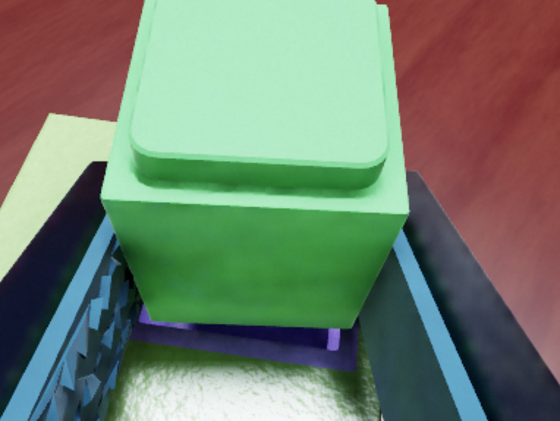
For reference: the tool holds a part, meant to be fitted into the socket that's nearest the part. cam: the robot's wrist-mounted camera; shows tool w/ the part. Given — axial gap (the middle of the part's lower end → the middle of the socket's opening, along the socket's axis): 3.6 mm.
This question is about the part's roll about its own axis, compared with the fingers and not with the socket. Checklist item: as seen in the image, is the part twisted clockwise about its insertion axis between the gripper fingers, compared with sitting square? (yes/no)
Yes
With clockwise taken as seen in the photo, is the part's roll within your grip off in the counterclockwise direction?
No
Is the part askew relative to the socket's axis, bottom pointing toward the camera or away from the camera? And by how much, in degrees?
away, 4.1°
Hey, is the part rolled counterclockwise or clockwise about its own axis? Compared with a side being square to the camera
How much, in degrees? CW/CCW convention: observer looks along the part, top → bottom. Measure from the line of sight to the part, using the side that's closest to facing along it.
clockwise, 0.5°
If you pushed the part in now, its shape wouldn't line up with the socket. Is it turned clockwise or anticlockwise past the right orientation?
It's turned anticlockwise past it.
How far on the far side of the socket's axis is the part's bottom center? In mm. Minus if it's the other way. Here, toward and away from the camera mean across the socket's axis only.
+1
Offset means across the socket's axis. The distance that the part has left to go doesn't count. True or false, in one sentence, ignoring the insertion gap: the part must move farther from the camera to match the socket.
False, it must not move farther from the camera.
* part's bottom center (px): [257, 234]
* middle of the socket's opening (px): [254, 248]
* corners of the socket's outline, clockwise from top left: [185, 163], [351, 186], [338, 351], [137, 322]
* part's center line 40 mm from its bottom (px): [264, 78]
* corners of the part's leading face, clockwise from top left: [175, 153], [345, 162], [352, 329], [150, 321]
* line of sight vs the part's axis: 26.2°
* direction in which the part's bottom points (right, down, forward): [-0.07, 0.54, 0.84]
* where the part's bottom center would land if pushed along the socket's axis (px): [256, 245]
